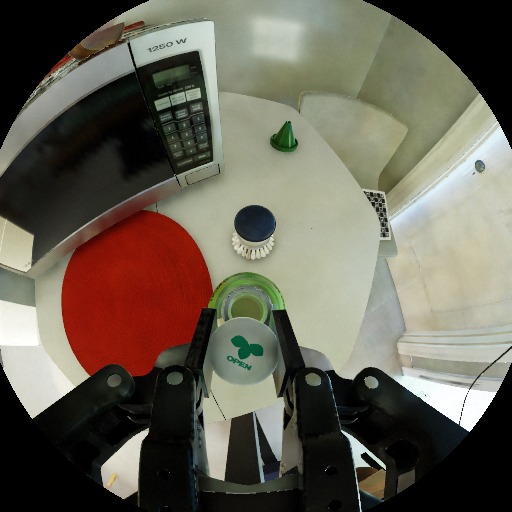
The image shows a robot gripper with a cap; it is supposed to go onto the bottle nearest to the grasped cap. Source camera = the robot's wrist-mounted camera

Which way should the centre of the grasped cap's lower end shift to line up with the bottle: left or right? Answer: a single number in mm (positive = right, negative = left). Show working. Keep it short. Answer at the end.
Leading end at (243, 346), bottle at (247, 311)
Gap along the axis ≈ 6.8 mm
Pushed straight on, it lands at (243, 344)
Its miss has a component of 4.6 px left
Scale that way ≈ 1.93 px/mm
Offset = 4.6 / 1.93 = 2.4 mm
Answer: 2.4
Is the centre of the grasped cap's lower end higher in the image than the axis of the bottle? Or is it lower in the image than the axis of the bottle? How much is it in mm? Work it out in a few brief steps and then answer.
Leading end at (243, 346), bottle at (247, 311)
Gap along the axis ≈ 6.8 mm
Pushed straight on, it lands at (243, 344)
Its miss has a component of 33.3 px down in the image
Scale that way ≈ 1.88 px/mm
Offset = 33.3 / 1.88 = 17.7 mm
Answer: lower, 17.7 mm
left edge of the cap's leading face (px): (212, 345)
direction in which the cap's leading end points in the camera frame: [-0.08, 0.30, 0.95]
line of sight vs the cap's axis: 10°
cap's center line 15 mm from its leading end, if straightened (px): (242, 352)
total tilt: 1°
